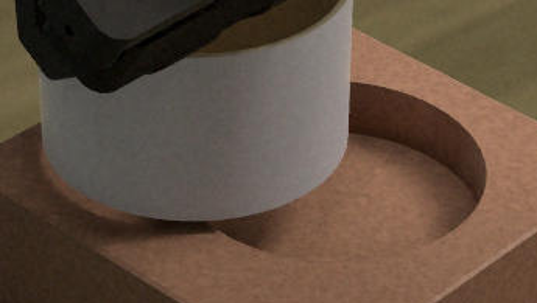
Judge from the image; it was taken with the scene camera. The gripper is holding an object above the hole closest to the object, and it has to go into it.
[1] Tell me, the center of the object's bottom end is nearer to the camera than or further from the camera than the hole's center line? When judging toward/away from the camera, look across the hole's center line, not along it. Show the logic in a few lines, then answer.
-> Lower end at (195, 131), hole at (331, 166)
Gap along the axis ≈ 3.2 mm
Pushed straight in, it lands at (195, 141)
Its miss has a component of 22.2 px further from the camera
Scale that way ≈ 2.21 px/mm
Offset = 22.2 / 2.21 = 10.0 mm
Answer: Further

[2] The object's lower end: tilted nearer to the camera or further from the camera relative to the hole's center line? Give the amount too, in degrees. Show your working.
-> If it were straight, the object would be seen about 55° from end-on
It's seen about 56° from end-on
Its top leans 56 - 55 = 1° further from the camera, so its lower end points nearer to the camera
Answer: Nearer, 1 deg

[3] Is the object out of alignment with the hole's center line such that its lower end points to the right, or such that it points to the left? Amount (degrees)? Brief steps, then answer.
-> Lower end at (195, 131)
20 mm back along its center line: (195, 67)
If it were straight, that would be at (195, 67)
The difference has a component of 0.5 px to the left
At about 3.9 px/mm, that's 0.5 / 3.9 = 0.1 mm
Its top leans asin(0.1 / 20) = 0° that way
Answer: 0 deg

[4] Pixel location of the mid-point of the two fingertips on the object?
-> (53, 49)

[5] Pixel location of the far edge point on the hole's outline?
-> (329, 80)
